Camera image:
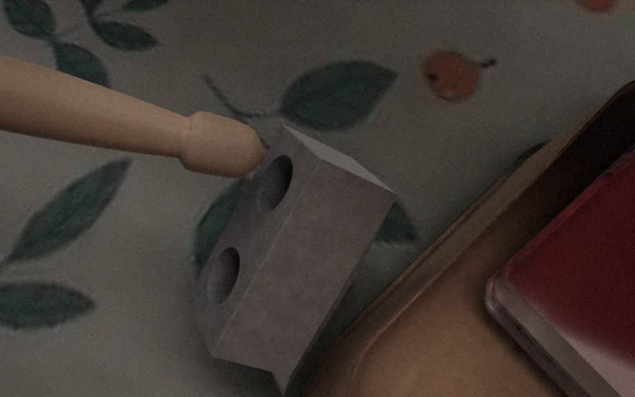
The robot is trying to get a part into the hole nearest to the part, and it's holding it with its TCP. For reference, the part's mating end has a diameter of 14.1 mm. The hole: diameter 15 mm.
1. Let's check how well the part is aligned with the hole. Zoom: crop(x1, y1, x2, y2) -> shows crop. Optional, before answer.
crop(0, 0, 350, 350)
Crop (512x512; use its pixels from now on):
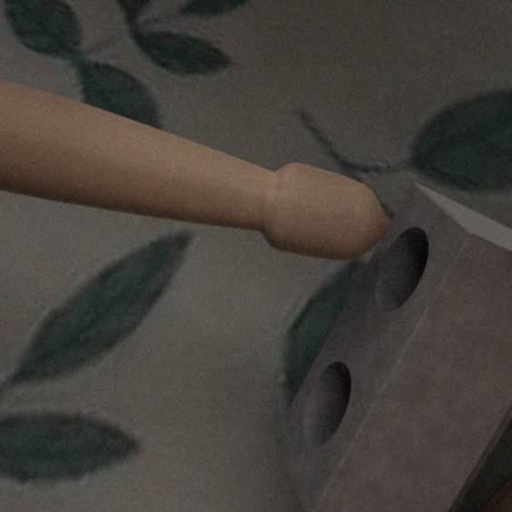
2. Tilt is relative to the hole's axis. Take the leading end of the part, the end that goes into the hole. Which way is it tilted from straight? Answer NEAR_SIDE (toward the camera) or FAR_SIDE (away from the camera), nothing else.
NEAR_SIDE
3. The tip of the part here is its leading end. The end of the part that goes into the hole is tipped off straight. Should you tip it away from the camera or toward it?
away
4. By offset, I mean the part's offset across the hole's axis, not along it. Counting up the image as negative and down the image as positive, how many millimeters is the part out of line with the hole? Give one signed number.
-4.7 mm
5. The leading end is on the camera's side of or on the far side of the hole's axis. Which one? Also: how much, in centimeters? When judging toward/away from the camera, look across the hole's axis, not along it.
camera's side, 0.04 cm
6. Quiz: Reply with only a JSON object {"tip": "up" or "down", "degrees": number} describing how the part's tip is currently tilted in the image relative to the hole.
{"tip": "up", "degrees": 10}
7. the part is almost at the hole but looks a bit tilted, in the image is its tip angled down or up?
its tip is angled up.
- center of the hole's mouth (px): (401, 269)
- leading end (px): (385, 230)
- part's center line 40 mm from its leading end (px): (128, 165)
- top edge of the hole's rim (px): (419, 226)
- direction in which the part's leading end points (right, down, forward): [0.93, 0.22, 0.30]
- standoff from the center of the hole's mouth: 0.56 cm
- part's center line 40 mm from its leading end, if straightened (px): (148, 123)
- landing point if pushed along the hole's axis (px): (413, 242)
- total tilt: 16°
